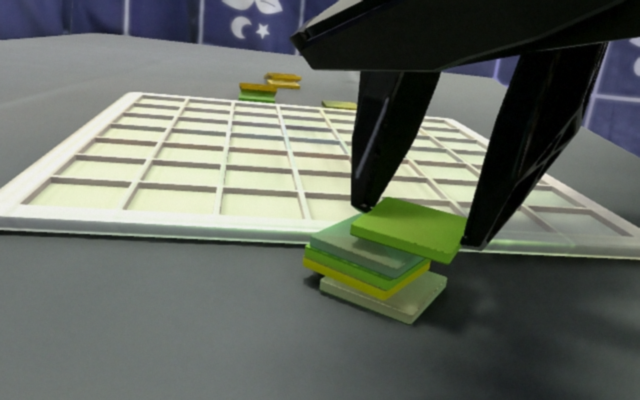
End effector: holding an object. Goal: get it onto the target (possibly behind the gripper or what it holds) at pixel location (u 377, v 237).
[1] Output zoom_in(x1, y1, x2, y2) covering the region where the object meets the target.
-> zoom_in(200, 50, 550, 400)
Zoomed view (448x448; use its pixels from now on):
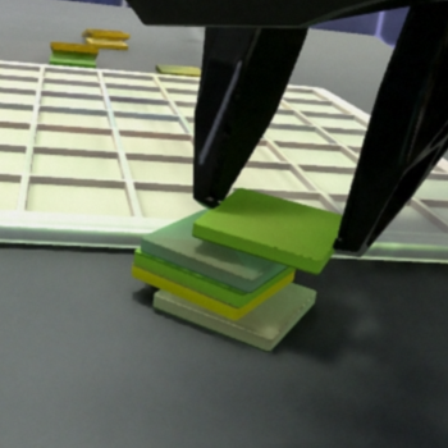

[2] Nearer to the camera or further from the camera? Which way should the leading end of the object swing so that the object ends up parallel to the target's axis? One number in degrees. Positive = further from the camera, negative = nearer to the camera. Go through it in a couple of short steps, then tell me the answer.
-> Leading end at (273, 233)
10 mm back along its center line: (281, 189)
If it were straight, that would be at (281, 189)
The difference has a component of 0.5 px nearer to the camera
At about 1.47 px/mm, that's 0.5 / 1.47 = 0.3 mm
Its top leans asin(0.3 / 10) = 2° that way, so its leading end points further from the camera
Final answer: -2

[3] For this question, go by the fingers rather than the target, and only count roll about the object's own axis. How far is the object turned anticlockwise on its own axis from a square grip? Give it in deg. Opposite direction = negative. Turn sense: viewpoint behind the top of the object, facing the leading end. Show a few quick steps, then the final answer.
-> Across its leading end, its midline runs from (215, 216) to (335, 251)
Square in the fingers, that would run from (218, 215) to (333, 254)
So it's rolled about 6° anticlockwise
Final answer: 6

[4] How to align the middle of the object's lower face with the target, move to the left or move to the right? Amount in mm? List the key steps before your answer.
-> Leading end at (273, 233), target at (226, 239)
Gap along the axis ≈ 2.9 mm
Pushed straight on, it lands at (271, 246)
Its miss has a component of 45.1 px to the right
Scale that way ≈ 4.73 px/mm
Offset = 45.1 / 4.73 = 9.5 mm
Final answer: left, 9.5 mm

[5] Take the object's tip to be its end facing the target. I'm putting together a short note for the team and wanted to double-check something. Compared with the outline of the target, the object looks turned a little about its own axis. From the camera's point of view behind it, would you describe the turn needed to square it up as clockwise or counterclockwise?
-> Clockwise

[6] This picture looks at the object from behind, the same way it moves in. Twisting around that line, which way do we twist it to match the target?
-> Clockwise.

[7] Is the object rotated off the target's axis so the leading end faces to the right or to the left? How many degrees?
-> 0°

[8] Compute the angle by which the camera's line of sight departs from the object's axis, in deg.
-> 67°

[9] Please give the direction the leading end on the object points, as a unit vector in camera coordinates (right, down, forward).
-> [-0.10, 0.93, 0.36]

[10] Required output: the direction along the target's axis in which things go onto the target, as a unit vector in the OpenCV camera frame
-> [-0.10, 0.94, 0.33]

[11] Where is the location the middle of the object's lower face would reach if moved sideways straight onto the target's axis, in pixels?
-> (228, 226)
